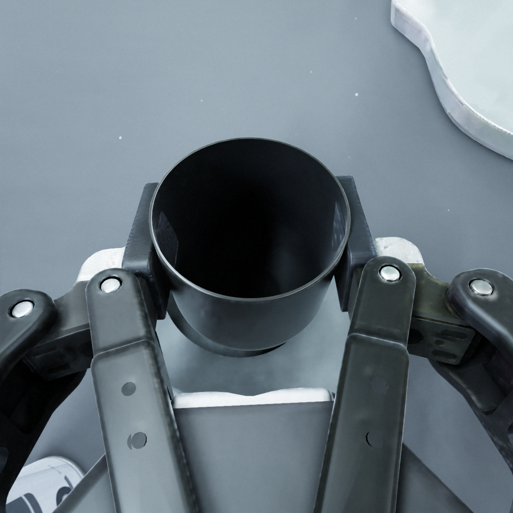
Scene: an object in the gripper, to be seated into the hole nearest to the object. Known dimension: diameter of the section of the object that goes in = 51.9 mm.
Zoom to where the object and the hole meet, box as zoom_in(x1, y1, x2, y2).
zoom_in(70, 170, 380, 480)
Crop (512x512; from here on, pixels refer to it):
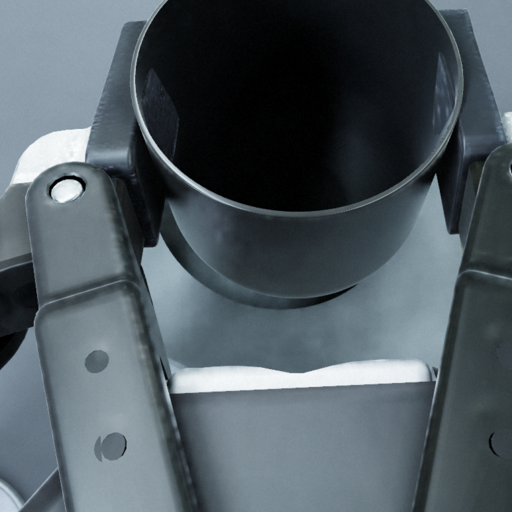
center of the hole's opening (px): (278, 186)
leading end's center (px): (296, 207)
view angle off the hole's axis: 26 deg
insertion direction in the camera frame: [-0.16, 0.47, 0.87]
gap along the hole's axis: 4 mm
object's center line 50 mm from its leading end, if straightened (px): (341, 87)
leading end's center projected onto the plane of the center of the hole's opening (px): (293, 214)
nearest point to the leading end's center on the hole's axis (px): (280, 178)

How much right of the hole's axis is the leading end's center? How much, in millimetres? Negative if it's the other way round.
5

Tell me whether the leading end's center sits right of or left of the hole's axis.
right

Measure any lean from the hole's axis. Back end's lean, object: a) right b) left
b

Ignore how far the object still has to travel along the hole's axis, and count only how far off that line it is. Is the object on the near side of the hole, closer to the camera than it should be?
Yes

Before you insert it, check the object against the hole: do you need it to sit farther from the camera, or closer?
Farther
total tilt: 9 deg
